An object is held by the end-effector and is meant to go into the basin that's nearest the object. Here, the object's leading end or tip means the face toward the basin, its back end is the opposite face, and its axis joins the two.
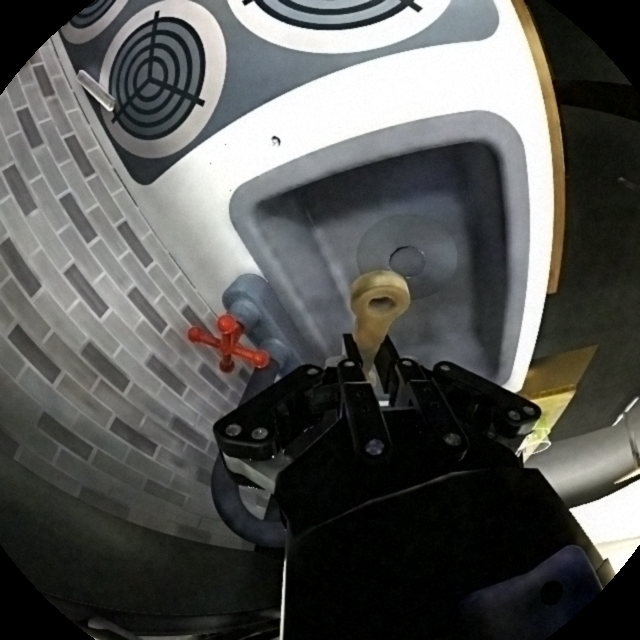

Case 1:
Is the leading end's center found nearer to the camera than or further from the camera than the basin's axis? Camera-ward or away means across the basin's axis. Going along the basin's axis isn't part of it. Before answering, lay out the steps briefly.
Leading end at (363, 352), basin at (406, 314)
Gap along the axis ≈ 30.2 mm
Pushed straight in, it lands at (367, 321)
Its miss has a component of 9.5 px further from the camera
Scale that way ≈ 0.95 px/mm
Offset = 9.5 / 0.95 = 10.0 mm
Final answer: further

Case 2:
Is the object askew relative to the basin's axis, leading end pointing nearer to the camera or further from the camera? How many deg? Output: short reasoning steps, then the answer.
If it were straight, the object would be seen about 52° from end-on
It's seen about 62° from end-on
Its back end leans 62 - 52 = 10° further from the camera, so its leading end points nearer to the camera
Final answer: nearer, 10°

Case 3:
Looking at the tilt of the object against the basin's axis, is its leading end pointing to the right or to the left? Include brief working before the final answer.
Leading end at (363, 352)
10 mm back along its center line: (364, 364)
If it were straight, that would be at (361, 363)
The difference has a component of 2.9 px to the right
At about 1.45 px/mm, that's 2.9 / 1.45 = 2.0 mm
Its back end leans asin(2.0 / 10) = 12° that way, so its leading end points to the left
Final answer: left
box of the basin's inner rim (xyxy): [242, 134, 499, 396]
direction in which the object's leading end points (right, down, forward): [-0.01, -0.82, 0.57]
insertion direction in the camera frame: [0.21, -0.70, 0.68]
